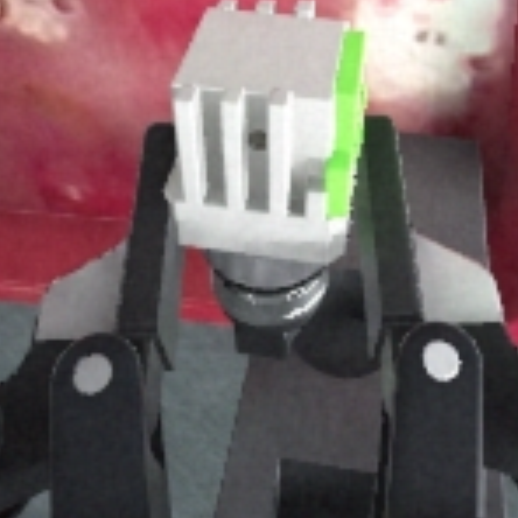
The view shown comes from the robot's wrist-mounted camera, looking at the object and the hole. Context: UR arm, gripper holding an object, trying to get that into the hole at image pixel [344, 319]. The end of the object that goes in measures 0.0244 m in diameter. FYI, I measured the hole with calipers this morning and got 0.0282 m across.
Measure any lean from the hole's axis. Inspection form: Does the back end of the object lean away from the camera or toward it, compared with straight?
The back end leans 2° away from the camera.

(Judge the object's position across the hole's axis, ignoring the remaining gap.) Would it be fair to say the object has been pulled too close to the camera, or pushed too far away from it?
pulled

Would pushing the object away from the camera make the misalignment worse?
No

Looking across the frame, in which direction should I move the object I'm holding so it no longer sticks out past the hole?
To the right.

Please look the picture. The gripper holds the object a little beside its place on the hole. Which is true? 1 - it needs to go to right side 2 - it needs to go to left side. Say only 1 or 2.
1

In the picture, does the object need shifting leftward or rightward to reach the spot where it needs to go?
It needs shifting rightward.
